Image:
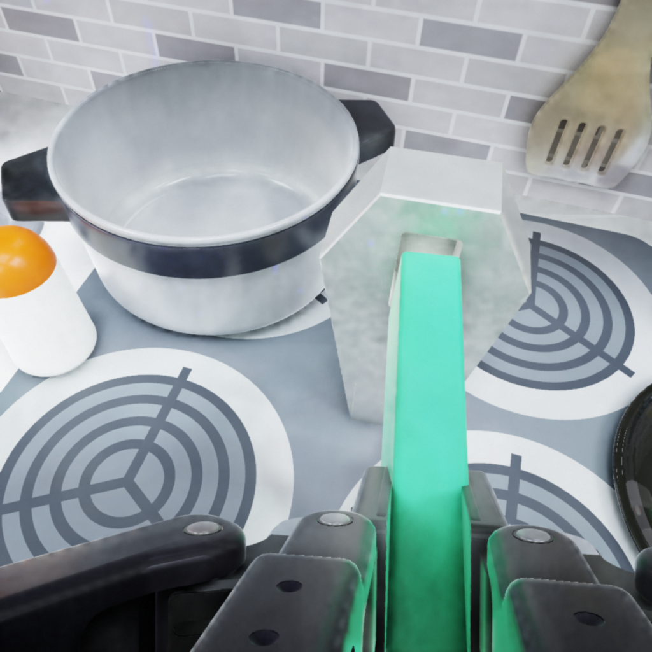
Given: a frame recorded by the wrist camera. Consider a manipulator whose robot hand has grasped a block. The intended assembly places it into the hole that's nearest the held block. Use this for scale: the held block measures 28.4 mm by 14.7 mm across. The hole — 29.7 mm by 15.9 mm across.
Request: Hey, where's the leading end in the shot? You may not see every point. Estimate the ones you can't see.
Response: (422, 287)
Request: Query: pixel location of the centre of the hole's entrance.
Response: (423, 276)
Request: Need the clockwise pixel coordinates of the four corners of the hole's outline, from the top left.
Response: (401, 230), (464, 240), (442, 316), (387, 306)
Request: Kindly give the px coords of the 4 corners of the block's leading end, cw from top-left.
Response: (402, 248), (461, 254), (439, 320), (388, 315)
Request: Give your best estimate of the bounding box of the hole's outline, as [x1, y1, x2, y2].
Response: [387, 230, 464, 316]
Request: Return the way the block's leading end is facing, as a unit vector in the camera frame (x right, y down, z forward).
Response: [0.10, -0.81, 0.57]
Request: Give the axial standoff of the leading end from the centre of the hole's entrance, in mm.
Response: 4.1 mm
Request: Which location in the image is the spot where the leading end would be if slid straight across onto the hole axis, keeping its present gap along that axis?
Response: (421, 287)
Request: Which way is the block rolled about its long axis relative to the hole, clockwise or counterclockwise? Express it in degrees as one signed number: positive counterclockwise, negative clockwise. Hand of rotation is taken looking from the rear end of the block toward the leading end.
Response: -0.6
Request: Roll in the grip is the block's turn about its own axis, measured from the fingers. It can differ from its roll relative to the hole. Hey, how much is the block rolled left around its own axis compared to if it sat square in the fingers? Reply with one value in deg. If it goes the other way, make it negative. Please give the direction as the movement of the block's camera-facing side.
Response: -9.4
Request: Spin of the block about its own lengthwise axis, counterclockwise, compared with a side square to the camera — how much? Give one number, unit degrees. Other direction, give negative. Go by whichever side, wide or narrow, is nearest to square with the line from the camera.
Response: -9.0
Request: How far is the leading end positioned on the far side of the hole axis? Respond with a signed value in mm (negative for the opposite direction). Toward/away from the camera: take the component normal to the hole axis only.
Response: 0.0
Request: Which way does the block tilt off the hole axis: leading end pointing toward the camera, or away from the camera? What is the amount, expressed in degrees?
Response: toward, 4.2°
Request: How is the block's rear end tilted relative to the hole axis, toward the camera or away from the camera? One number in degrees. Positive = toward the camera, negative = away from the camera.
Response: -4.2
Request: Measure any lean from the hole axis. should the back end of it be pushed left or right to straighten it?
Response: left
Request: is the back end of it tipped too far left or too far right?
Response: right
